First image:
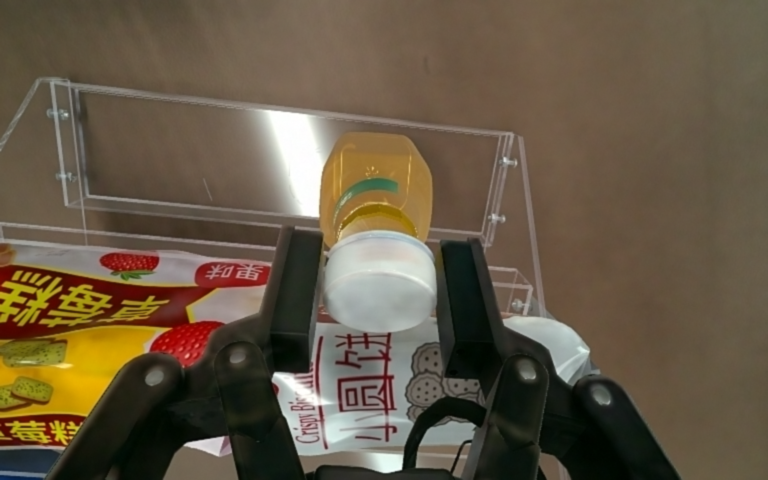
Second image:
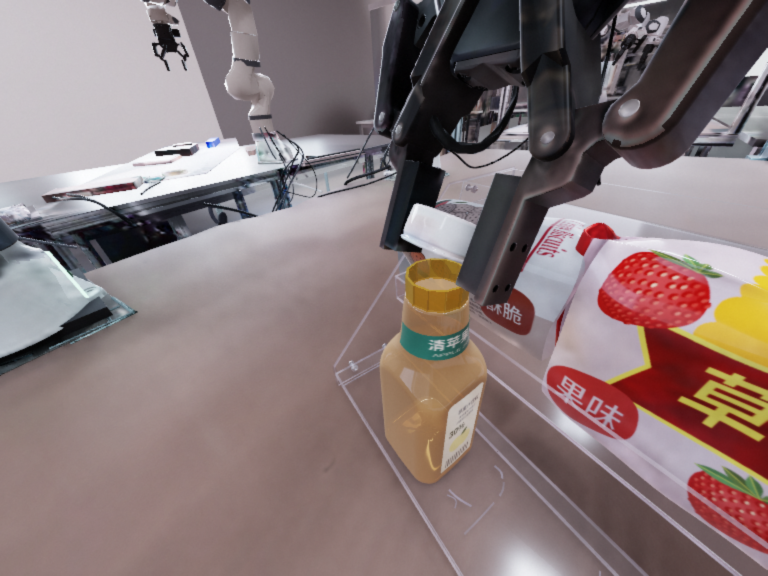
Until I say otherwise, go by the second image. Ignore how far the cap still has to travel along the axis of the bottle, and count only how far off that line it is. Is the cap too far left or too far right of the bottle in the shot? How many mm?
Left, 1 mm
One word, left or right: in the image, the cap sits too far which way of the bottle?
left
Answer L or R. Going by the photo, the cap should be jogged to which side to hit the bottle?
R
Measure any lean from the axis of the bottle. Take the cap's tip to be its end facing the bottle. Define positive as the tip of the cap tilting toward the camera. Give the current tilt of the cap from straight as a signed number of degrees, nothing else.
22.7
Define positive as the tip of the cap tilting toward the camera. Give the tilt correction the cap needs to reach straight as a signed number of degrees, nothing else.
-22.7
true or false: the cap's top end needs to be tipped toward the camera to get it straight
true
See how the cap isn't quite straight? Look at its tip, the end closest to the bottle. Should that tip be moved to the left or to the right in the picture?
Right
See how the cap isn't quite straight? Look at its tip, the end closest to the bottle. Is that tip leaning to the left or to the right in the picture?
Left
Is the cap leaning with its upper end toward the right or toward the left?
Its upper end is leaning toward the right.
